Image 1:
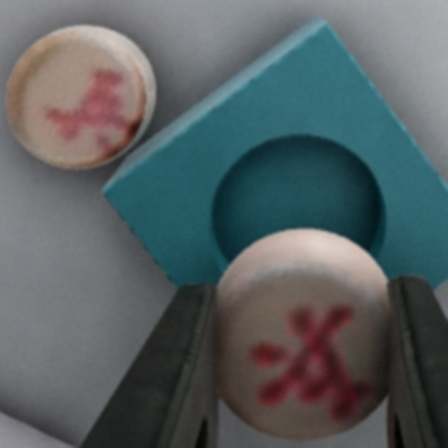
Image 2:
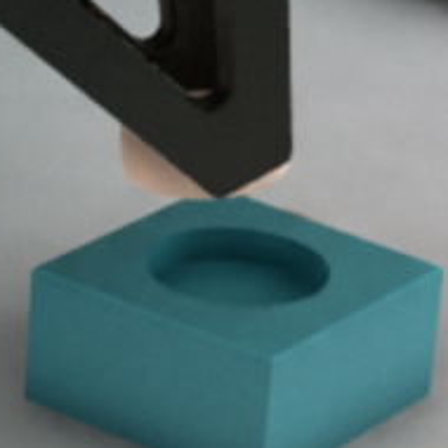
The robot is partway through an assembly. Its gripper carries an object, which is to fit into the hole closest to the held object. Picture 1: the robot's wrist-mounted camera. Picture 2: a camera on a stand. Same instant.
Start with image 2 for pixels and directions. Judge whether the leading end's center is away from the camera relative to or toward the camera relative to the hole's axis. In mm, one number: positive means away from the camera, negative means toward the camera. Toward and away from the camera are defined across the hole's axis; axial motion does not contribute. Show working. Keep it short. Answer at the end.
Image 2: leading end at (205, 173), hole at (237, 265)
Image 1: leading end at (304, 310), hole at (298, 223)
Let g be the gap along the axis, d the offset away from image 2's camera, and s the offset to the right in image 2
s ≈ -6.2 mm
In image 2 it looks 14.1 mm out along the axis: 0.91 g + 0.41 d = 14.1
In image 1 it looks -0.8 mm across the axis (right is positive): -0.89 d + 0.45 s = -0.8
Solving: g = 16.5 mm, d = -2.2 mm
Answer: -2.2

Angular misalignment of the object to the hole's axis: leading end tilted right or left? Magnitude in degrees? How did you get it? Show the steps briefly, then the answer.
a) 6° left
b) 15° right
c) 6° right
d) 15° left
Leading end at (205, 173)
10 mm back along its center line: (203, 113)
If it were straight, that would be at (210, 115)
The difference has a component of 7.1 px left
At about 6.38 px/mm, that's 7.1 / 6.38 = 1.1 mm
Its tail end leans asin(1.1 / 10) = 6° that way, so its leading end points right
Answer: c

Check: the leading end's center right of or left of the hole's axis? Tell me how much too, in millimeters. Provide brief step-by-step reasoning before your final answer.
Leading end at (205, 173), hole at (237, 265)
Gap along the axis ≈ 16.5 mm
Pushed straight in, it lands at (198, 268)
Its miss has a component of 38.8 px left
Scale that way ≈ 6.24 px/mm
Offset = 38.8 / 6.24 = 6.2 mm
Answer: left, 6.2 mm
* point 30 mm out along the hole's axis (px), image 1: (309, 311)
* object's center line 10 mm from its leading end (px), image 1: (302, 355)
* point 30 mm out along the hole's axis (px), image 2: (252, 92)
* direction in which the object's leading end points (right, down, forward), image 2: [0.01, 0.92, 0.39]
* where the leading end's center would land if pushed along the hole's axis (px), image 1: (298, 262)
